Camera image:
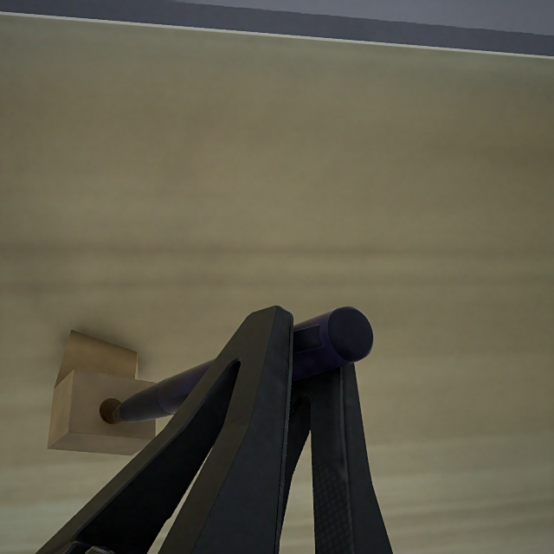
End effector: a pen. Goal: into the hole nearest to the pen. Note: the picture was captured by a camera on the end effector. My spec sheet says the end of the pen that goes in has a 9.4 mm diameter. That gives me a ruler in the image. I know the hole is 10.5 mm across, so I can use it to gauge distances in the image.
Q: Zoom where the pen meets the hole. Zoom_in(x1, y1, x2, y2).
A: zoom_in(80, 360, 180, 460)
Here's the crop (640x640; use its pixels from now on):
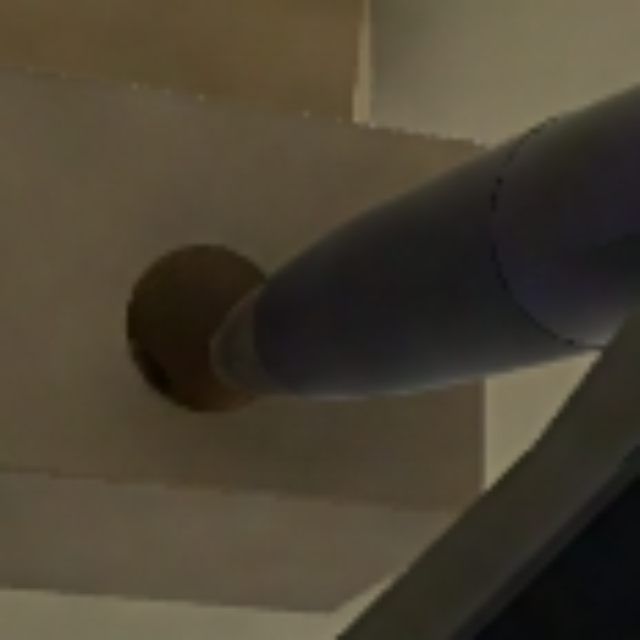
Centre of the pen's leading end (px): (239, 354)
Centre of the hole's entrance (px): (208, 328)
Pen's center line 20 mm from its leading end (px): (377, 305)
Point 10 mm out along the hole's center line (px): (278, 274)
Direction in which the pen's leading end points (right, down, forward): [-0.60, 0.32, 0.73]
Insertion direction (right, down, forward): [-0.60, 0.47, 0.64]
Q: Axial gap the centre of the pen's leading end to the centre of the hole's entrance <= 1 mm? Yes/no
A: Yes
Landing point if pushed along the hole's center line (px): (236, 356)
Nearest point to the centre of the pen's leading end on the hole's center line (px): (211, 326)
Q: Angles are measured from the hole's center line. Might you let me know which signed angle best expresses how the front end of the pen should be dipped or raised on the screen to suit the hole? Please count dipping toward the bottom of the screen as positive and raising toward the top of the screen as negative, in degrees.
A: +10°
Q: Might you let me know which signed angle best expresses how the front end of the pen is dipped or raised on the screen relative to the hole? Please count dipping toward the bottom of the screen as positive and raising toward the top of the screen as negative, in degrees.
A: -10°
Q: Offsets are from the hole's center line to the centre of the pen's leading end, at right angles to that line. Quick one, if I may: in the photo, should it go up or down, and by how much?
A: Up, 1.3 mm
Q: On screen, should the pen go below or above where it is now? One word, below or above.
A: above
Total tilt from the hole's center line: 10°
